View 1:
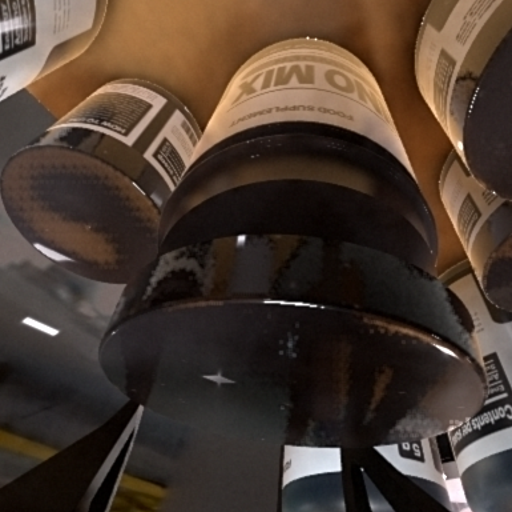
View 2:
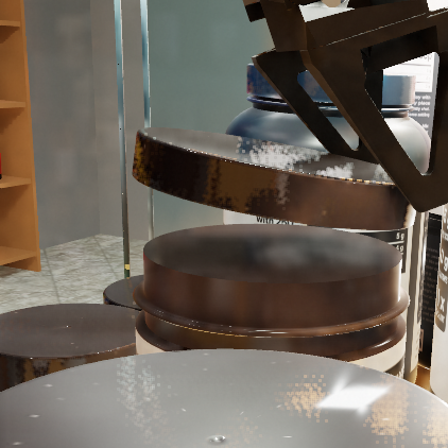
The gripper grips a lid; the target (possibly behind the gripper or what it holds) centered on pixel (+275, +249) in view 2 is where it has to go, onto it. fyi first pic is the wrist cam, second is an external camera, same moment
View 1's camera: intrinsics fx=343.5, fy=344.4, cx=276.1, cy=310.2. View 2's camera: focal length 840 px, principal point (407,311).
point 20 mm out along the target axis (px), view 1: (289,346)
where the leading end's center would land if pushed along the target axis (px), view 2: (276,249)

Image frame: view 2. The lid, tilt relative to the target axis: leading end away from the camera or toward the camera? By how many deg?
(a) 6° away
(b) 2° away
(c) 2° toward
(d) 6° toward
c

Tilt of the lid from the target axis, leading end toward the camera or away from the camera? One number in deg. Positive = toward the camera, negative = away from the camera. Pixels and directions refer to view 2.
2
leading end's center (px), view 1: (289,355)
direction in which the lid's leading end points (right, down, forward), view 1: [0.10, -0.83, 0.55]
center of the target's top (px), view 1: (291,308)
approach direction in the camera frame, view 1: [0.07, -0.75, 0.66]
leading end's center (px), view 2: (277,197)
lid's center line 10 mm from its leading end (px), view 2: (280,174)
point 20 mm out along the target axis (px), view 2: (276,205)
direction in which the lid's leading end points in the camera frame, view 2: [-0.19, 0.95, 0.24]
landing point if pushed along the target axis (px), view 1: (291,308)
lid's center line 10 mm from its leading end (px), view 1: (287,380)
